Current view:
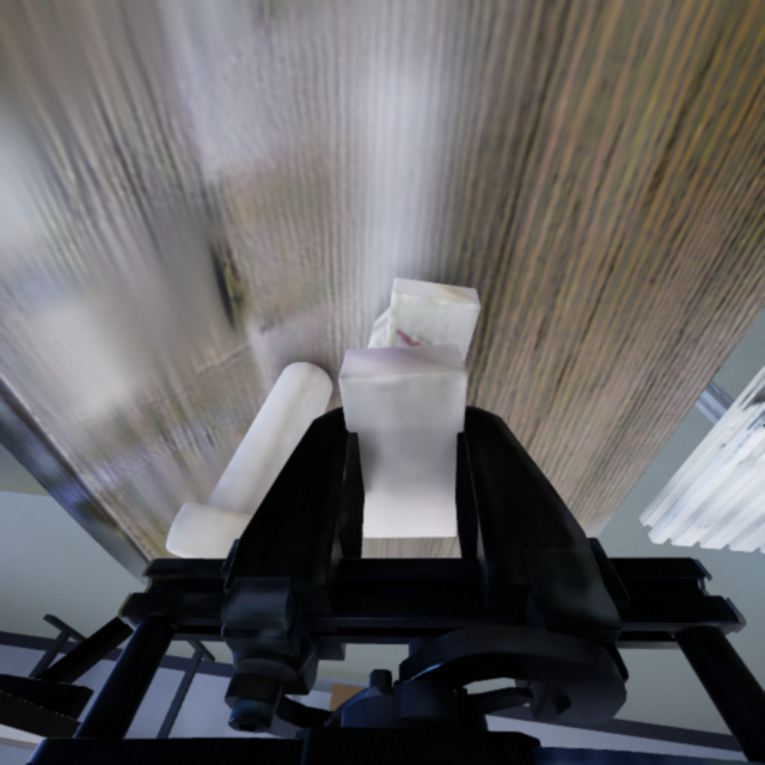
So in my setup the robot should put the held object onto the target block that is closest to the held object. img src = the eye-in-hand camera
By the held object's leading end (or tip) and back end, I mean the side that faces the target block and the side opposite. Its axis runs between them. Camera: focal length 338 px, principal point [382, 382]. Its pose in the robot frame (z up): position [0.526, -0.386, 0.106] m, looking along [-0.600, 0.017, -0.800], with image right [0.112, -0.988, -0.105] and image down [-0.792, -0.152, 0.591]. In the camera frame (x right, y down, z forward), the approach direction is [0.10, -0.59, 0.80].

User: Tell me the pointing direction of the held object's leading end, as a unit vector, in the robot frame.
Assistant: [-0.09, 0.06, -0.99]

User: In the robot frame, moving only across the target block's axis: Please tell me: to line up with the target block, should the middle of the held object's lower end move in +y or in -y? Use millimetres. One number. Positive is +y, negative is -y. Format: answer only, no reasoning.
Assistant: -4.1

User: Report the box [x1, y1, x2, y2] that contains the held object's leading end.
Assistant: [346, 342, 458, 499]

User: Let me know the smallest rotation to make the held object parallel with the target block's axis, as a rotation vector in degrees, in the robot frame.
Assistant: [-3, -5, 0]

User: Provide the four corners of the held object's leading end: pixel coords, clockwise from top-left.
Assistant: [346, 348], [458, 342], [450, 497], [367, 499]

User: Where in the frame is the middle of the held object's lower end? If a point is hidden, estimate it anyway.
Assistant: [405, 433]

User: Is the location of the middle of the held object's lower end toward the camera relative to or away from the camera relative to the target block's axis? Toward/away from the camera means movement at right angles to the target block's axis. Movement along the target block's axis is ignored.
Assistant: away

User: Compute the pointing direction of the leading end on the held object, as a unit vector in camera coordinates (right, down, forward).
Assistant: [0.04, -0.52, 0.85]

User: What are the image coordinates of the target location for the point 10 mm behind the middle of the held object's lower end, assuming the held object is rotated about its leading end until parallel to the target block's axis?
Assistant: [403, 458]

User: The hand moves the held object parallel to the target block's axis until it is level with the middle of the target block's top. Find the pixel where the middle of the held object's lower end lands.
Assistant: [409, 377]

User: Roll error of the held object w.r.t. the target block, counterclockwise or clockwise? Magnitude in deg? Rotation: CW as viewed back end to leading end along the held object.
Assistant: 11 degrees counterclockwise

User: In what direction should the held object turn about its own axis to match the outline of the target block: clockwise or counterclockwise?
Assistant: clockwise

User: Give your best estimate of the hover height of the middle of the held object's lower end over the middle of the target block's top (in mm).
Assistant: 29.0

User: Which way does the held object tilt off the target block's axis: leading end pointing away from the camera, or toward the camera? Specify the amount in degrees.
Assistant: 5 degrees away

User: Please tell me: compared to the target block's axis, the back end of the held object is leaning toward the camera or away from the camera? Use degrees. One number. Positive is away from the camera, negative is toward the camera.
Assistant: -5

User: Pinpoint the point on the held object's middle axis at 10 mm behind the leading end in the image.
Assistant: [406, 456]

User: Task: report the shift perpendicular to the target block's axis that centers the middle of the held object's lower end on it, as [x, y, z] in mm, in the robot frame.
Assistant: [2.3, -4.1, 0.0]

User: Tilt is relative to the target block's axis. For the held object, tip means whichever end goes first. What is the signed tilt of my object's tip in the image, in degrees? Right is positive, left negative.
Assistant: -4°

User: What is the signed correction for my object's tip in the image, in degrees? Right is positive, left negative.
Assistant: 4°

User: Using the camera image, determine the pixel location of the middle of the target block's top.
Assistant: [421, 374]
